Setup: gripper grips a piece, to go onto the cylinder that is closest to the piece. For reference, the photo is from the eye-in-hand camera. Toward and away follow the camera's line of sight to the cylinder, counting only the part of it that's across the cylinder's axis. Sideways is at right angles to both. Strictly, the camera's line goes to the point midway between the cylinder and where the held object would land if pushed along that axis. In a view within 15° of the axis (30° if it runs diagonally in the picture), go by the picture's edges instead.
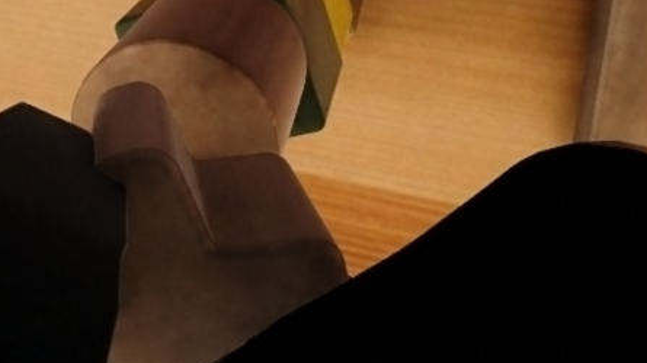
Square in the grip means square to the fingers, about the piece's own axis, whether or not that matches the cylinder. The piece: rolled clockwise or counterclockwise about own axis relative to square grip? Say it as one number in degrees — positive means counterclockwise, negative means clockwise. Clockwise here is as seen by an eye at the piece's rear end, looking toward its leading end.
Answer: 1
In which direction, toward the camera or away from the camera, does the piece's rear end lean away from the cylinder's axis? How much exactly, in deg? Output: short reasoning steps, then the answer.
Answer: Leading end at (158, 212)
20 mm back along its center line: (169, 295)
If it were straight, that would be at (101, 316)
The difference has a component of 43.7 px toward the camera
At about 7.83 px/mm, that's 43.7 / 7.83 = 5.6 mm
Its rear end leans asin(5.6 / 20) = 16° that way, so its leading end points away from the camera
Answer: 16° toward
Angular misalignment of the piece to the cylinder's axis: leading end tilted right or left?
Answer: Left
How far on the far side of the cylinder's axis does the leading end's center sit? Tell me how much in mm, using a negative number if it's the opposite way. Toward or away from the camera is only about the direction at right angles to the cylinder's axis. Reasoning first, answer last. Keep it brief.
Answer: Leading end at (158, 212), cylinder at (170, 145)
Gap along the axis ≈ 13.5 mm
Pushed straight on, it lands at (188, 159)
Its miss has a component of 3.7 px away from the camera
Scale that way ≈ 6.57 px/mm
Offset = 3.7 / 6.57 = 0.6 mm
Answer: 0.6
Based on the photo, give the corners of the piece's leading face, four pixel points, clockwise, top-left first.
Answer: (117, 64), (312, 173), (195, 341), (11, 249)
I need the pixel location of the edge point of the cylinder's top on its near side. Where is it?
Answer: (221, 56)
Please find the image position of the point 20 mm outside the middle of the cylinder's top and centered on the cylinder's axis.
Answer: (121, 224)
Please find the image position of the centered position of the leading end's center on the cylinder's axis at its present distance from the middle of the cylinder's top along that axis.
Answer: (138, 195)
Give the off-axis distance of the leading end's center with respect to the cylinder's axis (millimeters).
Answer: 3.1
